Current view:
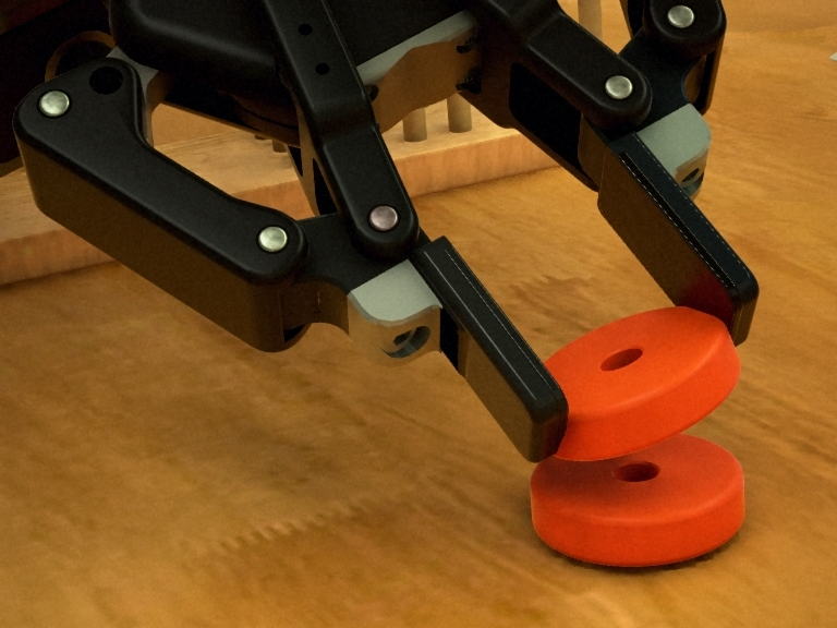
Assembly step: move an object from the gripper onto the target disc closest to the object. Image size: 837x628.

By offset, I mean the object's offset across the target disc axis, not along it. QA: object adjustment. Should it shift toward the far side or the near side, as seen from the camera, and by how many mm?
Far side, 1.4 mm

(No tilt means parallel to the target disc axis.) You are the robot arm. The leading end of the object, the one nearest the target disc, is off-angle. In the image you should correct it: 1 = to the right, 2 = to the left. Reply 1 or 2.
2

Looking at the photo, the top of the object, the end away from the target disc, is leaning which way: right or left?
left
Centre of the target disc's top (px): [636, 471]
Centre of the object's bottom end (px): [640, 405]
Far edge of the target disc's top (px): [634, 427]
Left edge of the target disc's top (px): [529, 475]
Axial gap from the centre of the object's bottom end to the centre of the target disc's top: 13.2 mm
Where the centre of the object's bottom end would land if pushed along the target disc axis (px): [643, 474]
